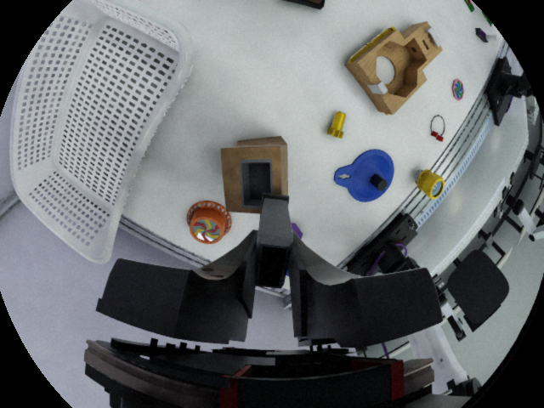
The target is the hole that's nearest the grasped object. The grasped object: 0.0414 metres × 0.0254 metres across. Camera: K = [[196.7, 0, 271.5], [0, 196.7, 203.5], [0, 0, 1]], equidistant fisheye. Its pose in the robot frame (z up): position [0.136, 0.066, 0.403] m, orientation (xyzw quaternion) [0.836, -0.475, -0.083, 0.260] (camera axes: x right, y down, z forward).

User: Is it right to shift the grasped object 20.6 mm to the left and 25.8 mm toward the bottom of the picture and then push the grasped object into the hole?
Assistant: Not yet. That move goes the wrong way. Swing the grasped object's tail end 12° to the left, pivoting on its leading end. Twist it 8° anticlockwise, as seen from its tail end. Move the grasped object 20.6 mm to the left and 25.8 mm toward the top of the picture. Then push it straight in.
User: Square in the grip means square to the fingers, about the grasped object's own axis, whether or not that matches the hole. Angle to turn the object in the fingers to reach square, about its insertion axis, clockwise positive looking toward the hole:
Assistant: -7°
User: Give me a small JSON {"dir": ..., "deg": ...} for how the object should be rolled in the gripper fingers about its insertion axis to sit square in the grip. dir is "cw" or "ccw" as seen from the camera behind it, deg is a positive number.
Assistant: {"dir": "ccw", "deg": 7}
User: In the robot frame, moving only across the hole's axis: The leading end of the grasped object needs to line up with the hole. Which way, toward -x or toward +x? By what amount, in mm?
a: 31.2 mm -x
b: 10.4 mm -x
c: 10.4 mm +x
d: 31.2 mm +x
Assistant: c
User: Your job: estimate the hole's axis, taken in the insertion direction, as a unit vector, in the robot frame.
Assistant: [0.01, -0.38, -0.93]
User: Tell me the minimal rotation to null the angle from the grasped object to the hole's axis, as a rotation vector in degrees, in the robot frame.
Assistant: [-9, -7, 3]
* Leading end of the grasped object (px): (273, 213)
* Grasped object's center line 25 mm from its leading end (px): (273, 224)
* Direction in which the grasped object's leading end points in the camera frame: [0.02, -0.32, 0.95]
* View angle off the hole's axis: 22°
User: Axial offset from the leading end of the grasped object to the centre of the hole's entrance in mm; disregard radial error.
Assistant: Can't tell exactly at this size: probably 1 to 22 mm. A closer look would settle it.
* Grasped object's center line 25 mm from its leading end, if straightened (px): (267, 224)
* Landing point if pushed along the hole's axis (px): (275, 209)
